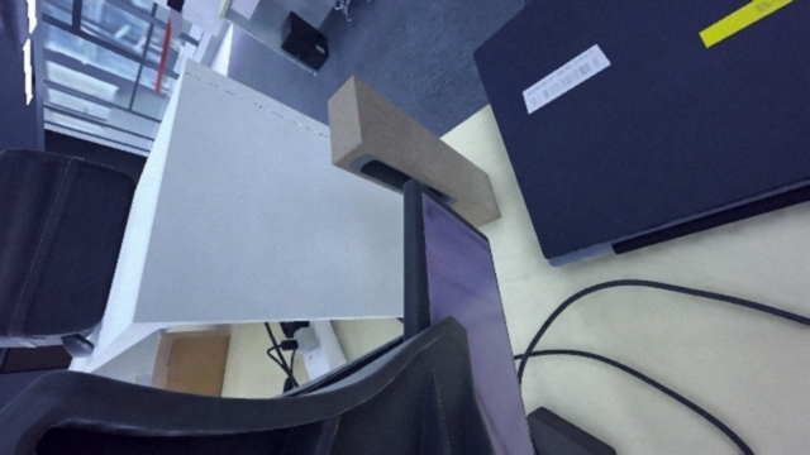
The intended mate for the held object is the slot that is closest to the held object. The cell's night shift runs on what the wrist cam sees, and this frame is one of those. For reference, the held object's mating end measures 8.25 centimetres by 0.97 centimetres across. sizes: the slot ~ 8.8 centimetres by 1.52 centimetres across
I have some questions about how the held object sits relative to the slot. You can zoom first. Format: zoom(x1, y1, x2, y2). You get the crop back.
zoom(280, 100, 580, 400)
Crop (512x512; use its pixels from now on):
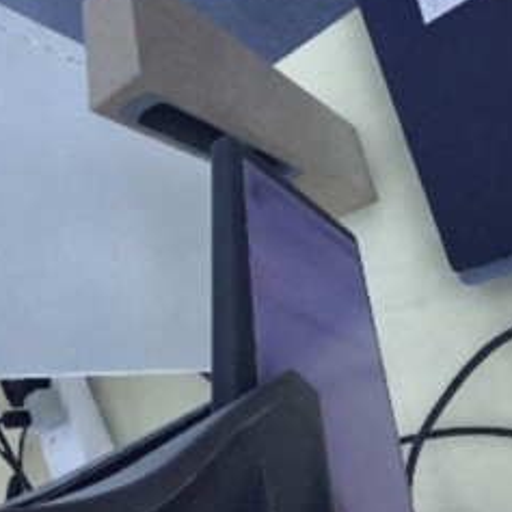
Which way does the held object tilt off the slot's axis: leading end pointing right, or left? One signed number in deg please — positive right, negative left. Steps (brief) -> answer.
Leading end at (291, 192)
50 mm back along its center line: (307, 314)
If it were straight, that would be at (323, 324)
The difference has a component of 15.9 px left
At about 3.11 px/mm, that's 15.9 / 3.11 = 5.1 mm
Its rear end leans asin(5.1 / 50) = 6° that way, so its leading end points right
So: 6
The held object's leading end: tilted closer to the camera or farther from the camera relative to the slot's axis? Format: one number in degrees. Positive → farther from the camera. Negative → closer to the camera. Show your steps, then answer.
If it were straight, the held object would be seen about 66° from end-on
It's seen about 51° from end-on
Its rear end leans 66 - 51 = 15° closer to the camera, so its leading end points farther from the camera
So: 15
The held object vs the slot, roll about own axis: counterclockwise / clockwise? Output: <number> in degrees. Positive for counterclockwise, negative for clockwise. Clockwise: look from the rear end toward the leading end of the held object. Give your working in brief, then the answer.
Across its leading end, its midline runs from (282, 197) to (300, 187)
Matched to the slot, that would run from (282, 197) to (300, 187)
So it's rolled about 0°
So: 0
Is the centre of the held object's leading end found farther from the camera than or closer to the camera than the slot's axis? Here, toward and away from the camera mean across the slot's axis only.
Closer
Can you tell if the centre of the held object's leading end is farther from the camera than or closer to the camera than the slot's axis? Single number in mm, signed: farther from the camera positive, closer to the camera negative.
-9.0
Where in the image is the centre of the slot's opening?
(225, 147)
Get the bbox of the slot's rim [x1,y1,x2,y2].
[142, 103, 290, 180]
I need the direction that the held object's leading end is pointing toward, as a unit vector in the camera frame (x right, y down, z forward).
[-0.01, -0.80, 0.60]
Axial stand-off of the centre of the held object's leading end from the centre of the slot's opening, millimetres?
30.6 mm
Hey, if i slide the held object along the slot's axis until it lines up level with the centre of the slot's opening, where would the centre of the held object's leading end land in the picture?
(274, 124)
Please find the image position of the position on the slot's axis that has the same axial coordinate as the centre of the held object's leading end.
(237, 213)
